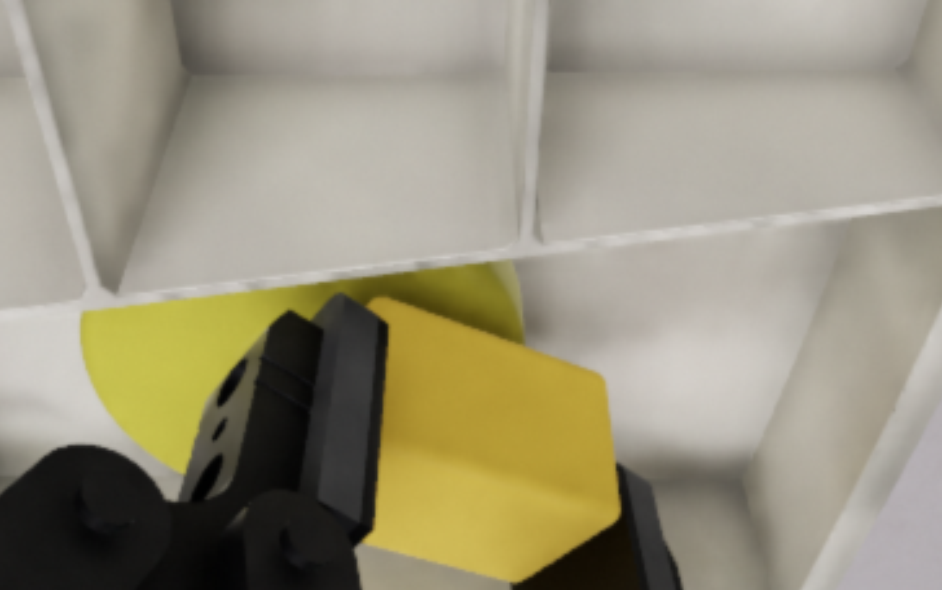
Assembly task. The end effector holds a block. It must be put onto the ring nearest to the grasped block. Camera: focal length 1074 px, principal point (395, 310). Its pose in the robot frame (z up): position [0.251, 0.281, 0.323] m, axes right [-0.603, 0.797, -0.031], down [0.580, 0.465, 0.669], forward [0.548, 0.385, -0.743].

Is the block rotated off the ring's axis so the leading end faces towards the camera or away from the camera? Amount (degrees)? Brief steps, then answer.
Leading end at (451, 375)
20 mm back along its center line: (452, 506)
If it were straight, that would be at (452, 491)
The difference has a component of 17.5 px away from the camera
At about 5.05 px/mm, that's 17.5 / 5.05 = 3.5 mm
Its back end leans asin(3.5 / 20) = 10° that way, so its leading end points towards the camera
Answer: Towards, 10°
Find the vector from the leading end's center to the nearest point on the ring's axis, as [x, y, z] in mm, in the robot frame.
[18.7, -12.9, 0.0]
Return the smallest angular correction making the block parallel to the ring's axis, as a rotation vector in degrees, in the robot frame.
[6, -8, 0]
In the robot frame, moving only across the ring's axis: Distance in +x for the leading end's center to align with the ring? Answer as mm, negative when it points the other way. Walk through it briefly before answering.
Move right ≈ -21.1 mm, along [-0.56, 0.83, 0.00]
Move away from the camera ≈ 8.4 mm, along [0.83, 0.56, 0.00]
x: -21.1 × -0.56 + 8.4 × 0.83 = 18.8 mm
Answer: 18.8
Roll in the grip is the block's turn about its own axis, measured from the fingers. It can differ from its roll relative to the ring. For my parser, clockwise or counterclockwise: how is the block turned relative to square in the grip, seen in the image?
counterclockwise
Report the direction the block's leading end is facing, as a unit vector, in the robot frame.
[-0.14, -0.11, -0.98]
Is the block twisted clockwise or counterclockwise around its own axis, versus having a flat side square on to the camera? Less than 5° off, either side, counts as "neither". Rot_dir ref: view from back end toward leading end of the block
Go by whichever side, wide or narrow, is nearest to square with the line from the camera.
Clockwise
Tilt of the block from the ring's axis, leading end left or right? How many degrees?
Left, 1°
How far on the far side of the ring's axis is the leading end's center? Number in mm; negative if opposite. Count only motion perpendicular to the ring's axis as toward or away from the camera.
-8.4
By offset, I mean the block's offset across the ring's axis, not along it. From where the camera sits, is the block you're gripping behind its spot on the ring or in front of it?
In front
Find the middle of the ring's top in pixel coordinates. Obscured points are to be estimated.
(301, 377)
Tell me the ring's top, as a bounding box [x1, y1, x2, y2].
[80, 199, 521, 512]
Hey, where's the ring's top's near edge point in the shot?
(301, 199)
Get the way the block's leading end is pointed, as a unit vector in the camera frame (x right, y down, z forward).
[0.03, -0.79, 0.62]
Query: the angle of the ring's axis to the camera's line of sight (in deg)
46°
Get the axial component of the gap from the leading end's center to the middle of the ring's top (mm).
6.0 mm
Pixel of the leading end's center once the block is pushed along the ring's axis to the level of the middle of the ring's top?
(451, 345)
